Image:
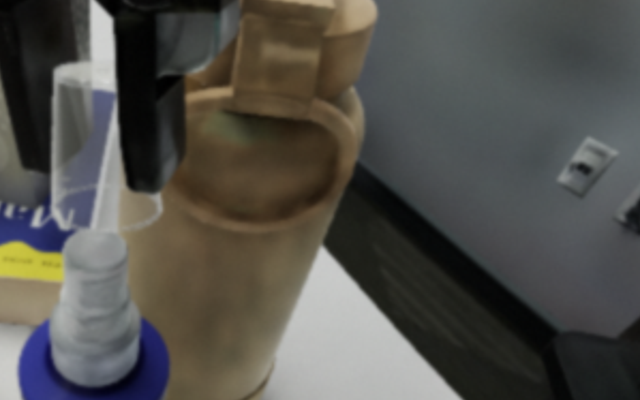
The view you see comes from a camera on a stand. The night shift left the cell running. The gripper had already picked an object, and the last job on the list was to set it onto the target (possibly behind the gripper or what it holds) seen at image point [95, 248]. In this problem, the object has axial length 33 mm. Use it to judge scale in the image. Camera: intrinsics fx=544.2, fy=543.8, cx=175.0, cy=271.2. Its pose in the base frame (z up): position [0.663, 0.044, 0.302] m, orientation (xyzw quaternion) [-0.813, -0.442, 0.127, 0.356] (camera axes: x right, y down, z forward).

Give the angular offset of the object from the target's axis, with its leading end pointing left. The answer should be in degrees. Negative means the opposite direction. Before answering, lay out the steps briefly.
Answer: Leading end at (107, 208)
30 mm back along its center line: (102, 84)
If it were straight, that would be at (109, 98)
The difference has a component of 7.0 px left
At about 4.67 px/mm, that's 7.0 / 4.67 = 1.5 mm
Its tail end leans asin(1.5 / 30) = 3° that way, so its leading end points right
So: -3
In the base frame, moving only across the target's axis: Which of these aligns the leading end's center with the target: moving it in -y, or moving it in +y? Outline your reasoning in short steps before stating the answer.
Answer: Move right ≈ -2.7 mm, along [0.51, 0.86, 0.00]
Move away from the camera ≈ 0.0 mm, along [-0.86, 0.51, 0.00]
y: -2.7 × 0.86 + 0.0 × 0.51 = -2.3 mm
So: -y
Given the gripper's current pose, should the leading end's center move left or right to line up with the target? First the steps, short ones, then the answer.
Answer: Leading end at (107, 208), target at (95, 248)
Gap along the axis ≈ 14.0 mm
Pushed straight on, it lands at (106, 248)
Its miss has a component of 10.2 px right
Scale that way ≈ 3.76 px/mm
Offset = 10.2 / 3.76 = 2.7 mm
So: left
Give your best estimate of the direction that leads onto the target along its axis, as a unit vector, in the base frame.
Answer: [0.00, 0.00, -1.00]
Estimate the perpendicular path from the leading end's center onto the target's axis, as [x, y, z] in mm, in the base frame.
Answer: [-1.3, -2.3, 0.0]
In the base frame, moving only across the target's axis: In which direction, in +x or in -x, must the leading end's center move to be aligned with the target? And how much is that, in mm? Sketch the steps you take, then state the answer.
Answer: Move right ≈ -2.7 mm, along [0.51, 0.86, 0.00]
Move away from the camera ≈ 0.0 mm, along [-0.86, 0.51, 0.00]
x: -2.7 × 0.51 + 0.0 × -0.86 = -1.4 mm
So: -x, 1.4 mm
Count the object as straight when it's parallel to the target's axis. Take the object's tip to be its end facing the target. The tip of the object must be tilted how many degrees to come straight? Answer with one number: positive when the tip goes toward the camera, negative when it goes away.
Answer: -15°
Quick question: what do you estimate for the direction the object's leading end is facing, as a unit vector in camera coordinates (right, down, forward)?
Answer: [-0.04, 0.85, 0.52]
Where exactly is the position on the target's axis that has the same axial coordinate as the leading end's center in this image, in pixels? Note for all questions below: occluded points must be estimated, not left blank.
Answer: (96, 208)
